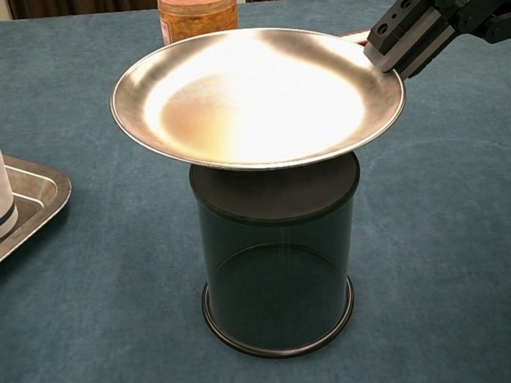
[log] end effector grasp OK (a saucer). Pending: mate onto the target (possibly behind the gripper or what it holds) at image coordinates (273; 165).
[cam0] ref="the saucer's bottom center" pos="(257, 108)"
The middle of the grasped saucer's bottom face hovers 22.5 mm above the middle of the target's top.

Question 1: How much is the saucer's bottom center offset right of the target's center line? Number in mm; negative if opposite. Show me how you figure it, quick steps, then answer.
Bottom at (257, 108), target at (273, 165)
Gap along the axis ≈ 22.5 mm
Pushed straight on, it lands at (259, 146)
Its miss has a component of 13.2 px left
Scale that way ≈ 1.96 px/mm
Offset = 13.2 / 1.96 = 6.7 mm
So: -6.7
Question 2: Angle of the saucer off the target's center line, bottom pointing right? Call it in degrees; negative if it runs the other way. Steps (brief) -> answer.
Bottom at (257, 108)
10 mm back along its center line: (257, 90)
If it were straight, that would be at (257, 90)
The difference has a component of 0.2 px right
At about 2.05 px/mm, that's 0.2 / 2.05 = 0.1 mm
Its upper end leans asin(0.1 / 10) = 1° that way, so its bottom points left
So: -1
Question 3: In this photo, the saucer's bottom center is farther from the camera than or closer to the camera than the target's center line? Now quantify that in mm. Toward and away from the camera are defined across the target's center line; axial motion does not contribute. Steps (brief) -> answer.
Bottom at (257, 108), target at (273, 165)
Gap along the axis ≈ 22.5 mm
Pushed straight on, it lands at (259, 146)
Its miss has a component of 20.4 px farther from the camera
Scale that way ≈ 1.09 px/mm
Offset = 20.4 / 1.09 = 18.7 mm
So: 18.7 mm farther
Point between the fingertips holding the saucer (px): (390, 57)
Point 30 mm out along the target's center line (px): (272, 112)
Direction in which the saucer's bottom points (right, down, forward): [0.04, 0.79, 0.61]
